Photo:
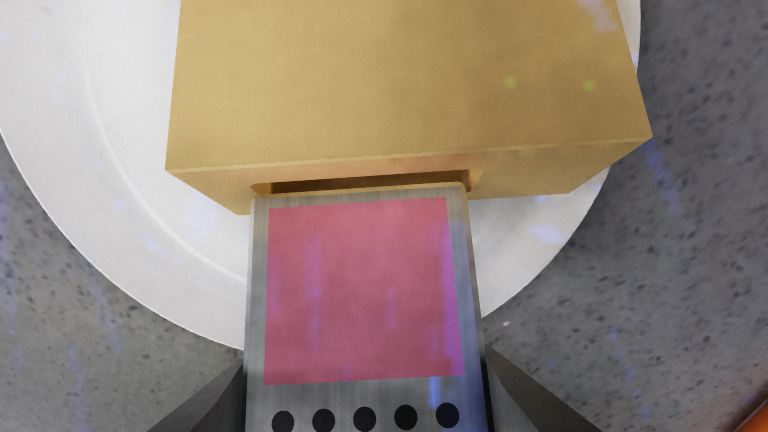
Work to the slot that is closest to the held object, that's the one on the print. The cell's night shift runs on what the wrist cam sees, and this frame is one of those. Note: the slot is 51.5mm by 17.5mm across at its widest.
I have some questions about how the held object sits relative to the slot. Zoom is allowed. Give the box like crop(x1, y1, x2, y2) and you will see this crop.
crop(150, 62, 520, 432)
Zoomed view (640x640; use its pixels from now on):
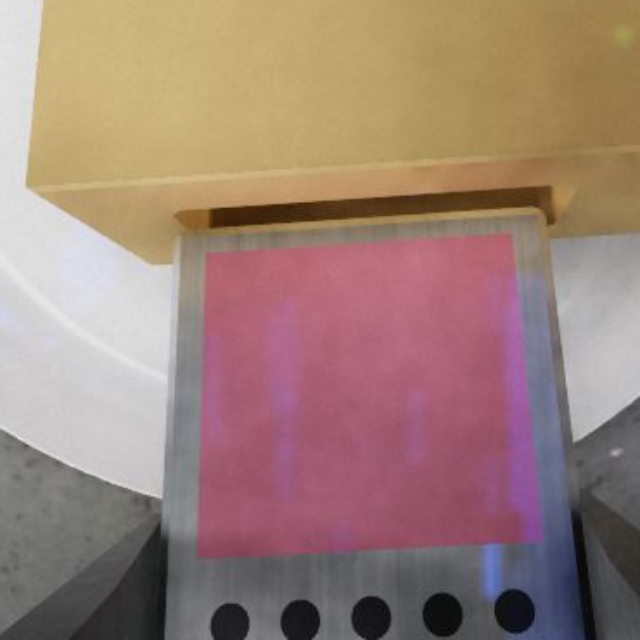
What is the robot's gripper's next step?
Shift the held object 2.2 mm to the right and 4.7 mm nearer to the camera. Then slide it straight in.
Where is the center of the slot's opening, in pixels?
[378, 220]
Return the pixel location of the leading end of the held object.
[363, 233]
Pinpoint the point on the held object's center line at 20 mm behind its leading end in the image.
[368, 373]
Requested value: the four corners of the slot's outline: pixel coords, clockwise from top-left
[166, 211], [581, 183], [553, 227], [212, 250]
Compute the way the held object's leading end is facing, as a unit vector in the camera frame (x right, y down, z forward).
[-0.05, -0.96, 0.26]
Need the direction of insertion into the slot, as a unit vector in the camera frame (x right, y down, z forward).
[-0.06, -0.97, 0.25]
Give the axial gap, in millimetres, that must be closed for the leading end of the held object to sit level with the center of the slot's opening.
0.3 mm
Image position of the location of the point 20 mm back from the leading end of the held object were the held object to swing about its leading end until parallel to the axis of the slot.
[369, 373]
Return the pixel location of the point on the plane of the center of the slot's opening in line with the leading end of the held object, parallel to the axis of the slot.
[363, 231]
